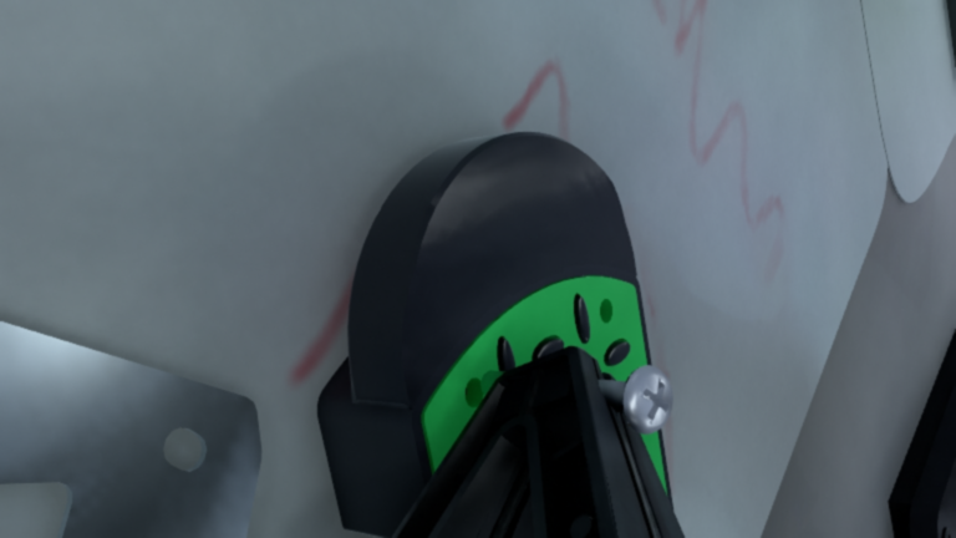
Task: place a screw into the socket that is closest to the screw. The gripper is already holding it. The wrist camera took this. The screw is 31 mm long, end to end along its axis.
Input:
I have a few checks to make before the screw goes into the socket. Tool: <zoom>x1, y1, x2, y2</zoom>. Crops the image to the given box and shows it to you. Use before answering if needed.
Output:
<zoom>430, 200, 710, 480</zoom>
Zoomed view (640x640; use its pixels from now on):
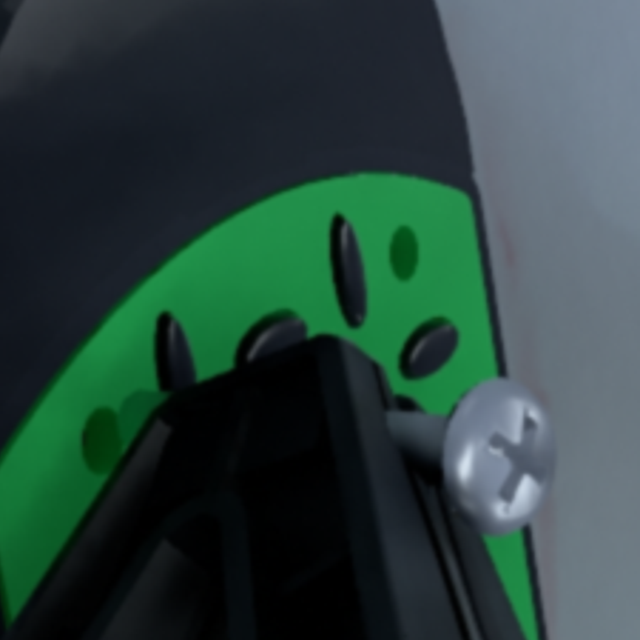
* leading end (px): (141, 420)
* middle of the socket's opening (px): (102, 441)
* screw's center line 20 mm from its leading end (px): (367, 443)
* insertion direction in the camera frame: [-0.78, 0.02, 0.62]
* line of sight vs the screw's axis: 38 degrees
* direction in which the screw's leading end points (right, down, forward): [-0.60, 0.04, 0.80]
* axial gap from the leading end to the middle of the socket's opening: 0.36 cm
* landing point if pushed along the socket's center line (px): (96, 417)

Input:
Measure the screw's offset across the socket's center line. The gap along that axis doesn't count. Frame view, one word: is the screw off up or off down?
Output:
up

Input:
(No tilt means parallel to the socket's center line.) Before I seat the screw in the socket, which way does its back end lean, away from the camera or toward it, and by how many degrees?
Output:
Toward the camera, by 15 degrees.
